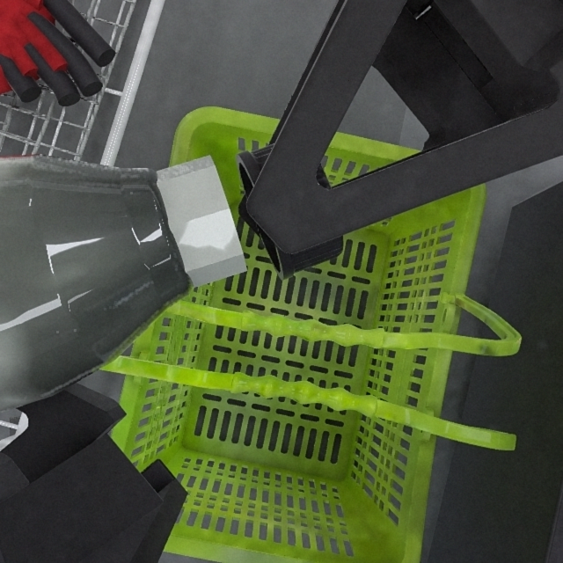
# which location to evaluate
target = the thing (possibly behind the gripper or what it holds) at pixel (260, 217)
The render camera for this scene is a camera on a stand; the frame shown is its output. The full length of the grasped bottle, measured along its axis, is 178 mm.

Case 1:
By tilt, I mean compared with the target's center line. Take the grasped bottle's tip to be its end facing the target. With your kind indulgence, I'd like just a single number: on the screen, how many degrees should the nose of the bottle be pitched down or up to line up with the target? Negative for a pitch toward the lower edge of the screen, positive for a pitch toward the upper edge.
+3°
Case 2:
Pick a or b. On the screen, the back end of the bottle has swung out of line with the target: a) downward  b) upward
b
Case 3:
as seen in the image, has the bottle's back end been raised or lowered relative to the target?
it's been raised.
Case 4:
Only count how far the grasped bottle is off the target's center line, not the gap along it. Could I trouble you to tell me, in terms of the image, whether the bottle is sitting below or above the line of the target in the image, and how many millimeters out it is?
Above, 3.5 mm
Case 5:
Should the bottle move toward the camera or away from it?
away
